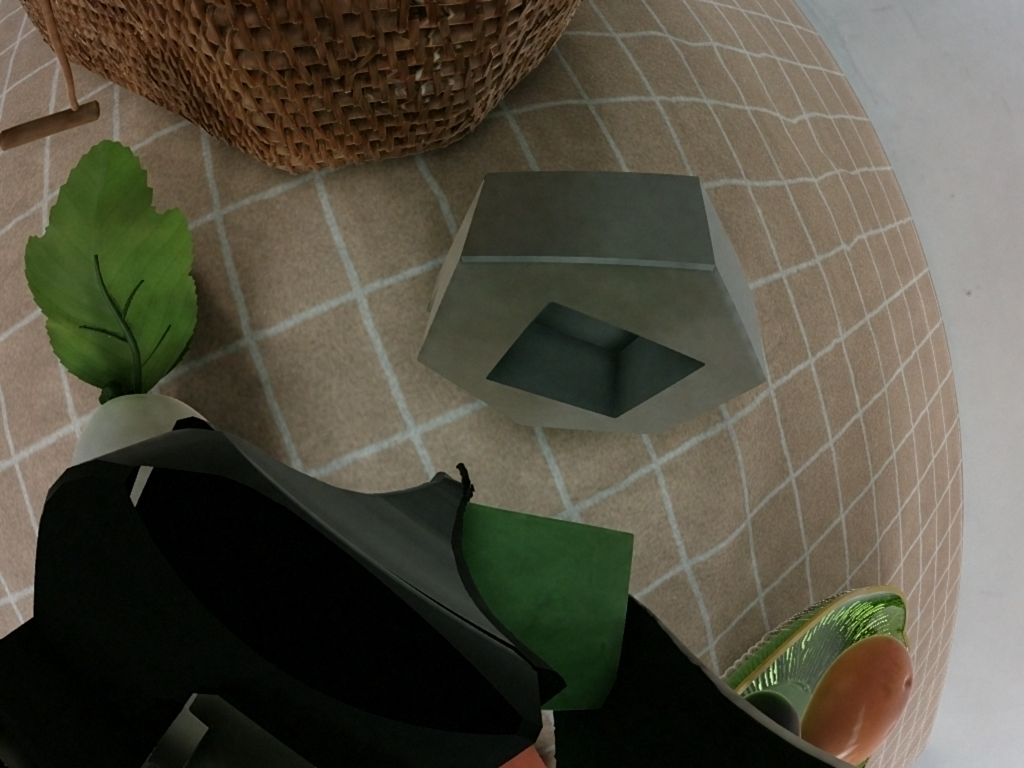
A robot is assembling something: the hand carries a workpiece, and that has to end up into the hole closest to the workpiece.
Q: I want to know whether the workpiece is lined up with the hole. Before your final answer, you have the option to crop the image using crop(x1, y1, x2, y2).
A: crop(360, 198, 930, 768)
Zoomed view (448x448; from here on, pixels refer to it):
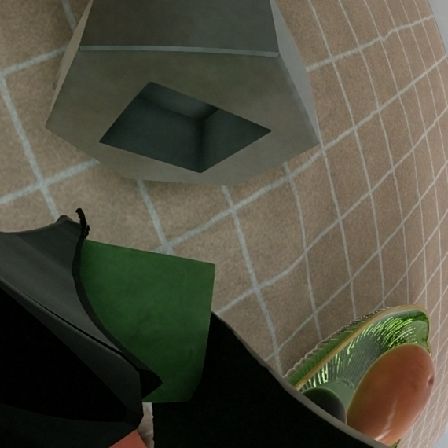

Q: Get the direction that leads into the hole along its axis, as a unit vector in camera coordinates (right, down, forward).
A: [0.15, -0.88, 0.44]

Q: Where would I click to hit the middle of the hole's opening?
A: (180, 136)

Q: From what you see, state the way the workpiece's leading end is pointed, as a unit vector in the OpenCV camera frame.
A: [0.15, -0.89, 0.44]

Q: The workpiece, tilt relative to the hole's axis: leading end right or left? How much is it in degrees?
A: 0°

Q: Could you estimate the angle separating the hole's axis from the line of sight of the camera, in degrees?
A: 61°

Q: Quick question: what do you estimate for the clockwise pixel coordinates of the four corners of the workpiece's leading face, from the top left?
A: (46, 247), (72, 230), (217, 260), (154, 270)

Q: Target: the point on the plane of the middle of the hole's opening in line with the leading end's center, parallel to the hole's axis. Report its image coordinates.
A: (139, 140)

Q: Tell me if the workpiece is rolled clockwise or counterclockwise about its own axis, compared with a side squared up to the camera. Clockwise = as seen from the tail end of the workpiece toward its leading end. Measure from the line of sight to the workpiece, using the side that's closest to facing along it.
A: clockwise

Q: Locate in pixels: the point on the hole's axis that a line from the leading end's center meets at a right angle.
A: (167, 257)

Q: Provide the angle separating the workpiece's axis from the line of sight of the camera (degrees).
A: 81°

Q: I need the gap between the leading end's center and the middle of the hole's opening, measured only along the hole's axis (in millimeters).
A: 33.5 mm

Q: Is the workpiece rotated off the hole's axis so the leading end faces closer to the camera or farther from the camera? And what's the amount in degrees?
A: 0°

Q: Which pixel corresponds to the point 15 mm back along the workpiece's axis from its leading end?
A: (113, 312)

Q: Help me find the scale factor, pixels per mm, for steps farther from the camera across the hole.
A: 1.8

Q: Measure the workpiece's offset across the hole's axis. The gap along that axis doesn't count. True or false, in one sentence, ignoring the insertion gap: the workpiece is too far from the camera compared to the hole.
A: True, it is too far from the camera.

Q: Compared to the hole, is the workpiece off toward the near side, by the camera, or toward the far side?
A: Toward the far side, 5.1 mm.

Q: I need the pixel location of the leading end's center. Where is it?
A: (122, 255)
